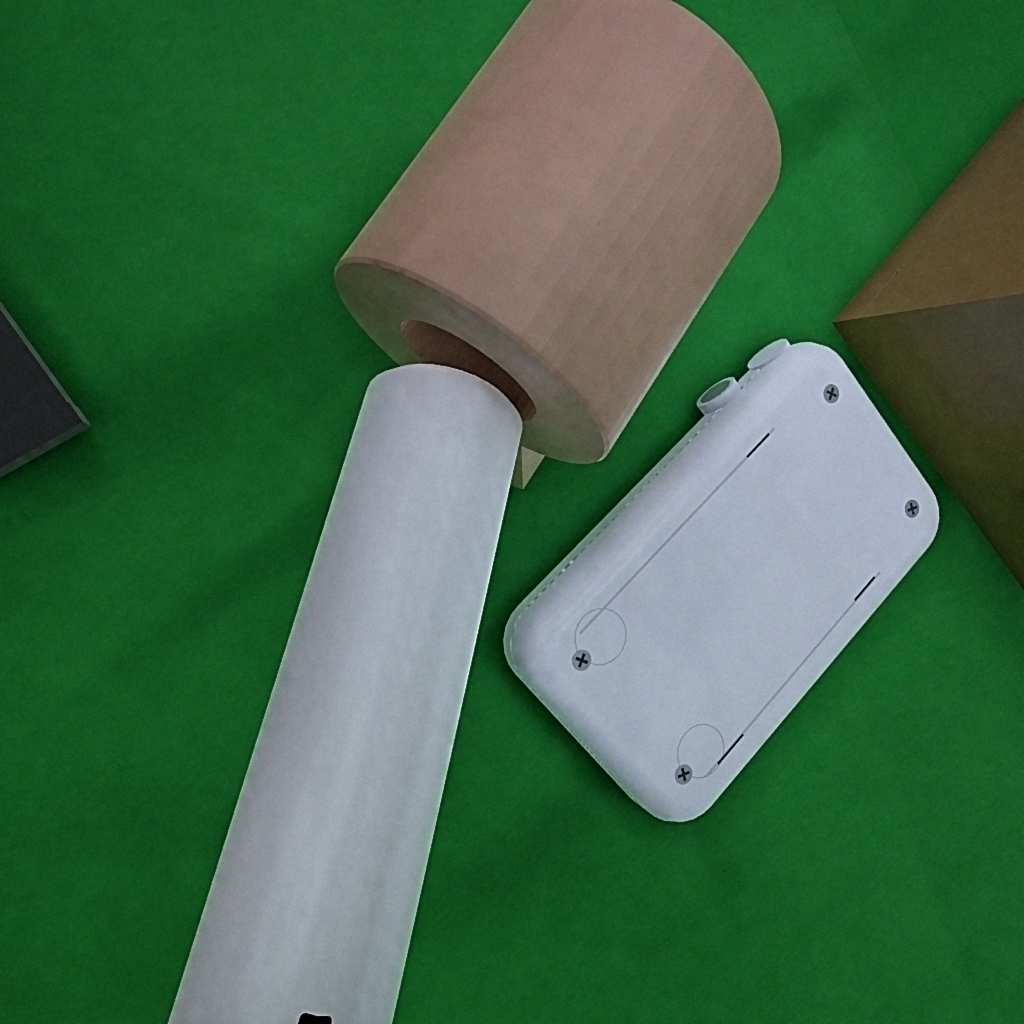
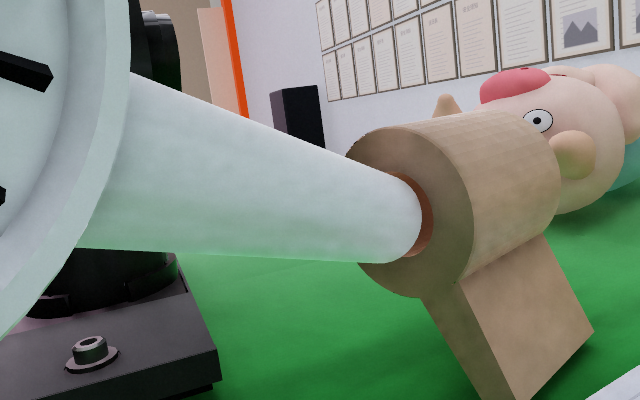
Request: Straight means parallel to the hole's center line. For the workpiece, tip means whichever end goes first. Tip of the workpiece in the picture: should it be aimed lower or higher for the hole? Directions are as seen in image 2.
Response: higher

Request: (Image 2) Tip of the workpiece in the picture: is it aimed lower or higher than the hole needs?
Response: lower

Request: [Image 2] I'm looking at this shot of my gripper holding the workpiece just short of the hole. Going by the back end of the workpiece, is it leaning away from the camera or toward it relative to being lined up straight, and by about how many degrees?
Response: Toward the camera, 20°
